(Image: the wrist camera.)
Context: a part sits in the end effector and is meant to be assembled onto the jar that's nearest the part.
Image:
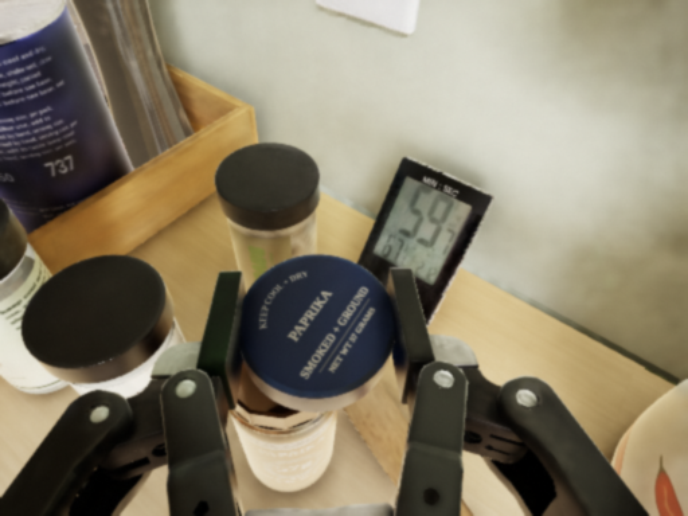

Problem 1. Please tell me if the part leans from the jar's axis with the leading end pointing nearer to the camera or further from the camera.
further
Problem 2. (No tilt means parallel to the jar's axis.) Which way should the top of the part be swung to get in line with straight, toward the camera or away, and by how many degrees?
Away from the camera, 5°
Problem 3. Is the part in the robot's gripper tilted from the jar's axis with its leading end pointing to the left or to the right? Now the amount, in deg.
right, 1°
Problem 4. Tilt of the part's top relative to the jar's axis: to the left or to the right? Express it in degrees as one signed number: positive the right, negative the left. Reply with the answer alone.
-1
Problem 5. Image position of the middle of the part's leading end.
(317, 336)
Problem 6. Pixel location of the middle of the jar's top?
(280, 356)
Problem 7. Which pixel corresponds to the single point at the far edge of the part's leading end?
(310, 273)
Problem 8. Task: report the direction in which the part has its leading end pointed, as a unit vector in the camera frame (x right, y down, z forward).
[-0.04, 0.57, 0.82]
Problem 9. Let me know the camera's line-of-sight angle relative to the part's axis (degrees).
25°
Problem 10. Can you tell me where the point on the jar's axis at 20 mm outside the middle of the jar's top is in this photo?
(276, 327)
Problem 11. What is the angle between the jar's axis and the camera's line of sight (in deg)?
28°
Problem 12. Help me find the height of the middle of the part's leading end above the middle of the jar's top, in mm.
13.2 mm
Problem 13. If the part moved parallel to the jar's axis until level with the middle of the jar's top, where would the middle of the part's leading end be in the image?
(317, 355)
